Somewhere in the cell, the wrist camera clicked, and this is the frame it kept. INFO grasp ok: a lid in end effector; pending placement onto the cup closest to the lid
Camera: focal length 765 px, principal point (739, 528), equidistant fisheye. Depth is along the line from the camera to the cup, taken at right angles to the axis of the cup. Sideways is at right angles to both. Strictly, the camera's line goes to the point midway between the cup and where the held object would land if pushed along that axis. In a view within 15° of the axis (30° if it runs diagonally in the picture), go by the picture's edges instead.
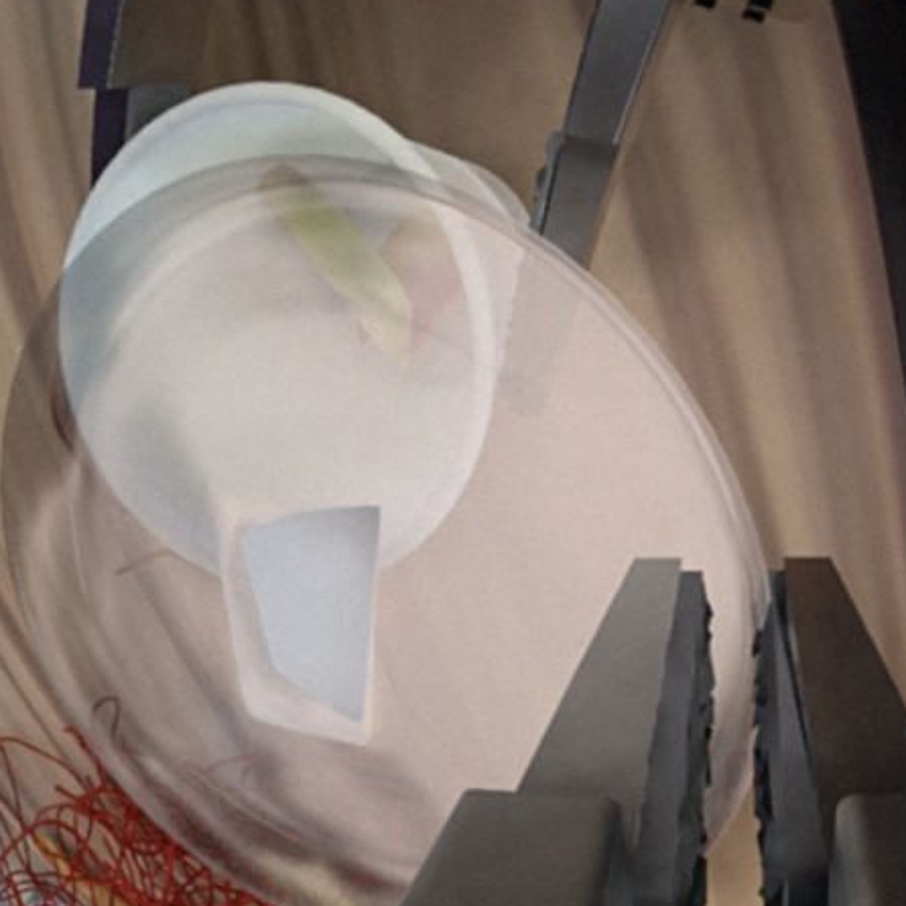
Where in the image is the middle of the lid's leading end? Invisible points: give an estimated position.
(346, 602)
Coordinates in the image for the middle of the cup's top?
(240, 358)
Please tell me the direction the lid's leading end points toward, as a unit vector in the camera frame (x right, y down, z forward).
[-0.01, -0.37, 0.93]
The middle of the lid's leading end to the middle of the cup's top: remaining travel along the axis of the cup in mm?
21 mm
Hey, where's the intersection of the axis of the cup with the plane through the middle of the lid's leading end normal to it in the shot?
(147, 410)
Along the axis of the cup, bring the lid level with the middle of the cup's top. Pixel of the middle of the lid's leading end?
(403, 518)
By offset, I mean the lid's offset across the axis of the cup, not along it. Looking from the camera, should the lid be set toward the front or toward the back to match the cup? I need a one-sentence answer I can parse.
It should be set toward the back.
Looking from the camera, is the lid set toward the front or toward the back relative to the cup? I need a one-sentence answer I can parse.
It is set toward the front.
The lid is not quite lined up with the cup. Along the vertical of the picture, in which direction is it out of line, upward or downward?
Downward
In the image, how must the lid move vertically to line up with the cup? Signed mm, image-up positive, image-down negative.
+31 mm
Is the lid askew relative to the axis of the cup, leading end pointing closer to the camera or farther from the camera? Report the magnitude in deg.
closer, 1°
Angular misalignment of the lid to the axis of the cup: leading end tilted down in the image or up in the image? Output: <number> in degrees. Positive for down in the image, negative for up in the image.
6
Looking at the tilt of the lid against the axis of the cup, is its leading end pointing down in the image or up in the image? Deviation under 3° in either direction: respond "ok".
down
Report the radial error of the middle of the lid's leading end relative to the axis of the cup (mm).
31 mm
